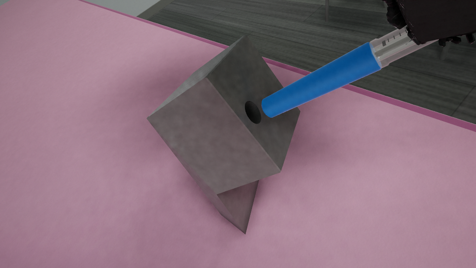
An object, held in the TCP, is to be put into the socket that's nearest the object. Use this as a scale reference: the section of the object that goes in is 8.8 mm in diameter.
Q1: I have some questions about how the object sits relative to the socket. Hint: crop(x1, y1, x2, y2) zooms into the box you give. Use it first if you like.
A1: crop(210, 30, 350, 170)
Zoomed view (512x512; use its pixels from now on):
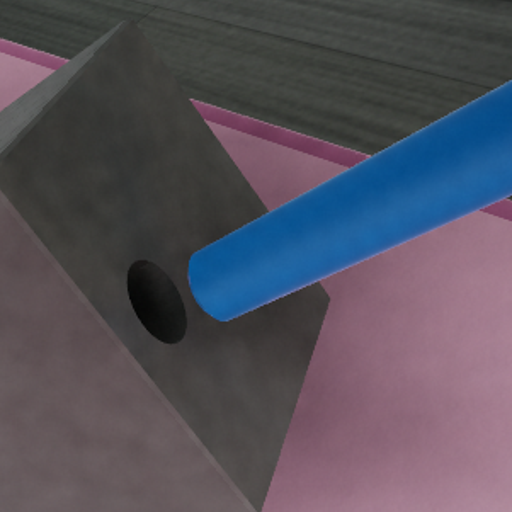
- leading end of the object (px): [205, 289]
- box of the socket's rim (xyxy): [126, 259, 186, 344]
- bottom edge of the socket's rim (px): [178, 342]
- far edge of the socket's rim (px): [178, 291]
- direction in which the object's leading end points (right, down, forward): [-0.74, 0.35, 0.57]
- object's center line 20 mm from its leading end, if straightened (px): [375, 202]
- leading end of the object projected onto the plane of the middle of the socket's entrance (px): [166, 309]

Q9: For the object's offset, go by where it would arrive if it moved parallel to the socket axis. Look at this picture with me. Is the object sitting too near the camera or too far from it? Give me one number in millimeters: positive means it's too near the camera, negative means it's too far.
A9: -0.9 mm

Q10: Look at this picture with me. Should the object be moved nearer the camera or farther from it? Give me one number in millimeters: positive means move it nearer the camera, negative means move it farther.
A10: +0.9 mm

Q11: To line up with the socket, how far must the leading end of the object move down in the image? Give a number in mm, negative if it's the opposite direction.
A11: -1.2

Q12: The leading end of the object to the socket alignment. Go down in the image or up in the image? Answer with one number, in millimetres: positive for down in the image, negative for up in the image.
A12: -1.2

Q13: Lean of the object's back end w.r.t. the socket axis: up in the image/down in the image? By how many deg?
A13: 1° down

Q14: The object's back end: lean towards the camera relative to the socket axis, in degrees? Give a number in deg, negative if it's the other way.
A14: -1
